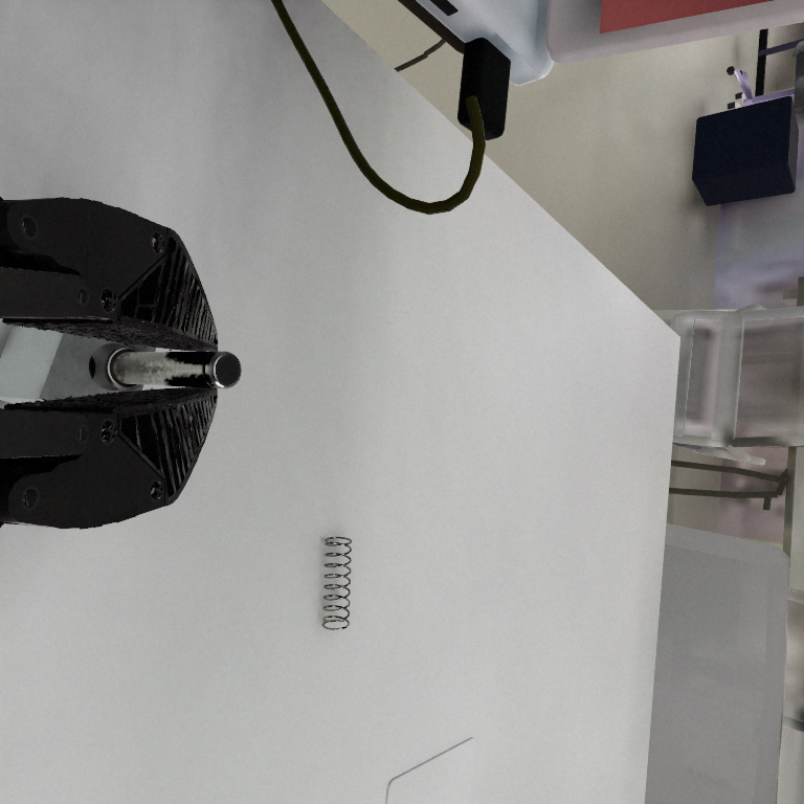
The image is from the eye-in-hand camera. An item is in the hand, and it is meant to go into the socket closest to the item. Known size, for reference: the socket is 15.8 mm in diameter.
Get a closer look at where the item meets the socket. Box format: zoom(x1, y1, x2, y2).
zoom(30, 250, 220, 440)
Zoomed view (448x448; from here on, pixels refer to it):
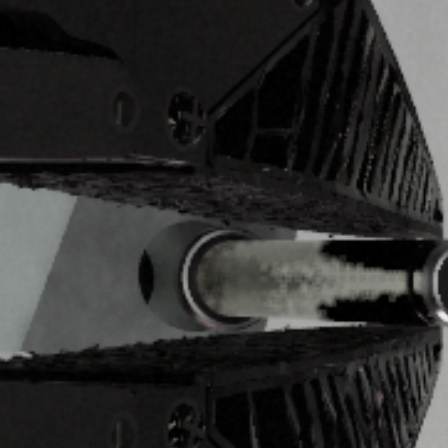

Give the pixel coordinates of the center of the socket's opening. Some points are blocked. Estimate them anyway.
(195, 276)

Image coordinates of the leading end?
(224, 278)

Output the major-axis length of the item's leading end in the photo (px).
104 px

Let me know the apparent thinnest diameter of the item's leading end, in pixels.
101 px

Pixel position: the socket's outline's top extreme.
(193, 220)

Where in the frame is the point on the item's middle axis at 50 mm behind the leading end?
(429, 283)

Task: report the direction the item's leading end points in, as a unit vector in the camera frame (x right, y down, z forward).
[-0.79, -0.05, 0.62]

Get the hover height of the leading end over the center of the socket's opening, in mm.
0.9 mm

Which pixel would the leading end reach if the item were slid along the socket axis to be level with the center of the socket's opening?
(221, 278)

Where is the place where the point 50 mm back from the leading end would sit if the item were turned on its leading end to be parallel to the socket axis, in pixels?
(426, 277)

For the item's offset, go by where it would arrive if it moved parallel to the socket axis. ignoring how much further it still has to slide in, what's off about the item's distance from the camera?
it's too far

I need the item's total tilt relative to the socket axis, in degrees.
1.0°
